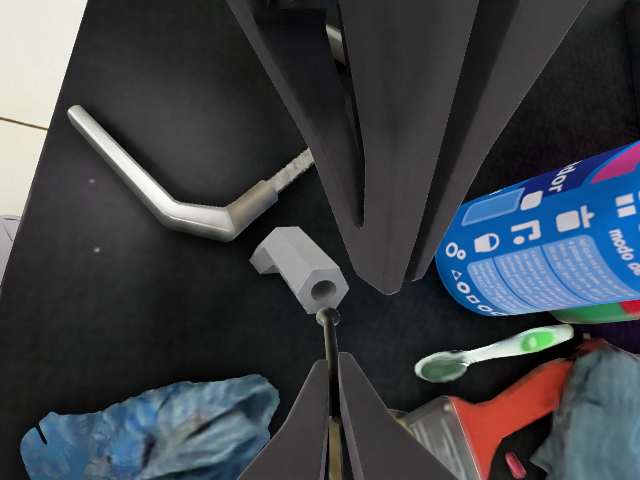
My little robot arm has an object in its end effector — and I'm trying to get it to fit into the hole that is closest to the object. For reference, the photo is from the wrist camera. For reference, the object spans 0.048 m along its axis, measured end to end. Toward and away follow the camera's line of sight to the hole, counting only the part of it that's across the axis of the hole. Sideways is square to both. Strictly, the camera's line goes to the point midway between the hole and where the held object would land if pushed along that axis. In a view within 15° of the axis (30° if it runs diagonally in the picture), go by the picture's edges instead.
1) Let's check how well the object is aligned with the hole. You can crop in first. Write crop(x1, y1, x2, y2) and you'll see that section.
crop(290, 250, 430, 390)
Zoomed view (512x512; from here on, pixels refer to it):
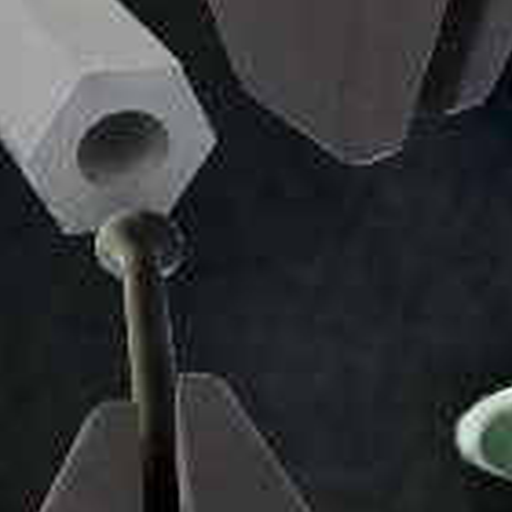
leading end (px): [139, 240]
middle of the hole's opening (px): [123, 150]
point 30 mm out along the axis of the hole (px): [272, 329]
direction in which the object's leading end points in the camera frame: [0.00, -0.34, 0.94]
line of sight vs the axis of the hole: 35.6 deg
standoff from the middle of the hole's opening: 3 mm
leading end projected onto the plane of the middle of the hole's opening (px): [128, 225]
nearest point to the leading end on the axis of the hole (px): [135, 164]

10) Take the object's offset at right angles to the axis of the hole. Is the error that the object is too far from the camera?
Yes

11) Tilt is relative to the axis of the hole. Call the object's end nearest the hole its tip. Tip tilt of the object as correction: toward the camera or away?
As correction, the tip should be tilted 13.6° toward the camera.

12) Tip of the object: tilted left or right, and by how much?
Right by 16.7°

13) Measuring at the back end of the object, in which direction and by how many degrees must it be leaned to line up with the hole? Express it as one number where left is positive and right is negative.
-16.7°
